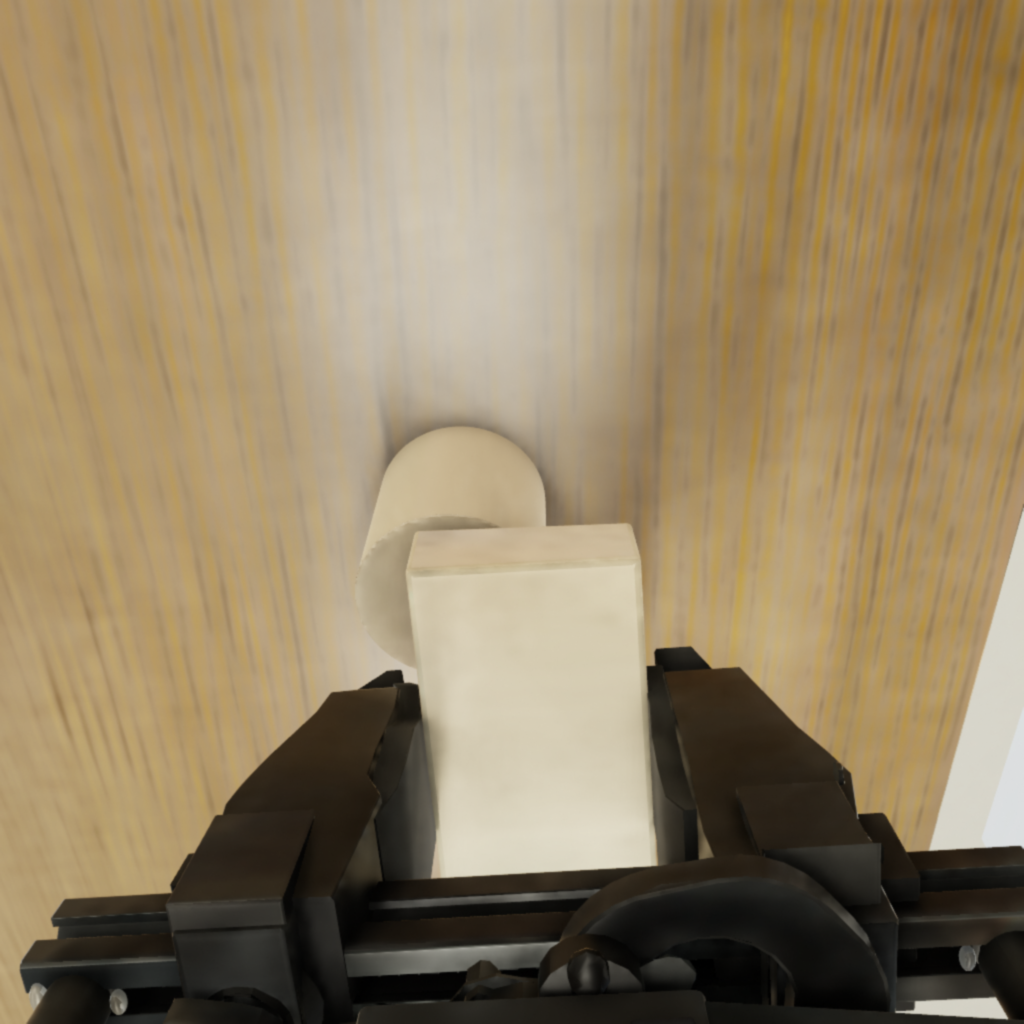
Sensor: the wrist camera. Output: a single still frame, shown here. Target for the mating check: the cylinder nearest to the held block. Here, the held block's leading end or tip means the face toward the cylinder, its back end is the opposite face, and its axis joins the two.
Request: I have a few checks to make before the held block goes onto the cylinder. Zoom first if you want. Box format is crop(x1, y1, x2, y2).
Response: crop(300, 464, 860, 1024)
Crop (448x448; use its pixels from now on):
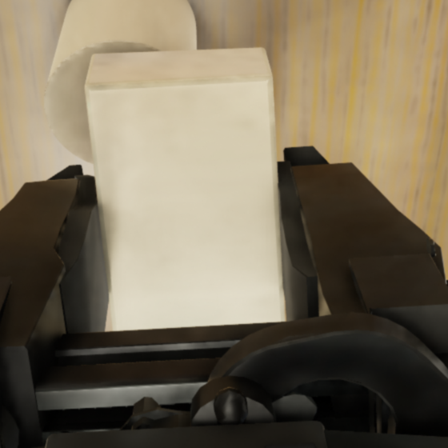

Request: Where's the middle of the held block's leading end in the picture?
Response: (191, 203)

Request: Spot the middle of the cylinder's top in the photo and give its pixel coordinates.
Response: (120, 109)

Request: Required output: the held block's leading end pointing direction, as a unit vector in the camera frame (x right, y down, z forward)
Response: [0.03, -0.32, 0.95]

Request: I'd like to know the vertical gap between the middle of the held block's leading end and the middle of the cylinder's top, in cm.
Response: 1.09 cm

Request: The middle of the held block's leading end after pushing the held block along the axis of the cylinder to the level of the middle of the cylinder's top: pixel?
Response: (190, 165)

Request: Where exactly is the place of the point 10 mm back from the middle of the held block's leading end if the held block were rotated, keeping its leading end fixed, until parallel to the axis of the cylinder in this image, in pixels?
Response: (192, 242)

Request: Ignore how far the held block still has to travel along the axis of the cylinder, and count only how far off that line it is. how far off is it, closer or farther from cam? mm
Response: farther, 12.9 mm

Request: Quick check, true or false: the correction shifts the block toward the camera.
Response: True

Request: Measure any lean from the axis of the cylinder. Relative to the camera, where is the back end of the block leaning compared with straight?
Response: Toward the camera

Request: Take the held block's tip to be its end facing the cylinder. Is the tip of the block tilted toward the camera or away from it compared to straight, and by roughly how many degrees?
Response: Away from the camera, 12.0°
